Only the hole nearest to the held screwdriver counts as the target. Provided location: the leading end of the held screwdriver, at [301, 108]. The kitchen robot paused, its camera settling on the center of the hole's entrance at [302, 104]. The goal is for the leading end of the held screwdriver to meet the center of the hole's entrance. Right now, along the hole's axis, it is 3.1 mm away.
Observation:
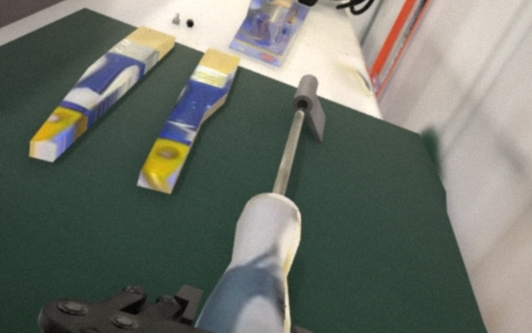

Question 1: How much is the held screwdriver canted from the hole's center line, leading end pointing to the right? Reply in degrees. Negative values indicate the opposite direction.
-1
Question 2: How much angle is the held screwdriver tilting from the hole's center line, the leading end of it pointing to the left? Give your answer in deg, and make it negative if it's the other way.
+1
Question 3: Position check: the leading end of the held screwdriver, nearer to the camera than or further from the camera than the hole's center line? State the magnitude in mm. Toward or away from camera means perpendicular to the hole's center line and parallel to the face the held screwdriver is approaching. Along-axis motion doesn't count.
further, 1.6 mm
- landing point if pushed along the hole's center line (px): [301, 106]
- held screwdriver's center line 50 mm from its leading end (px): [292, 143]
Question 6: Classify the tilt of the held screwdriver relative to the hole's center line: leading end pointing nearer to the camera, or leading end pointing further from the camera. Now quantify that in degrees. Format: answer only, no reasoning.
nearer, 1°
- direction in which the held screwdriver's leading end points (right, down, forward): [0.19, -0.50, 0.85]
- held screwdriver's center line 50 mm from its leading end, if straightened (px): [291, 141]
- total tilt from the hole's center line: 2°
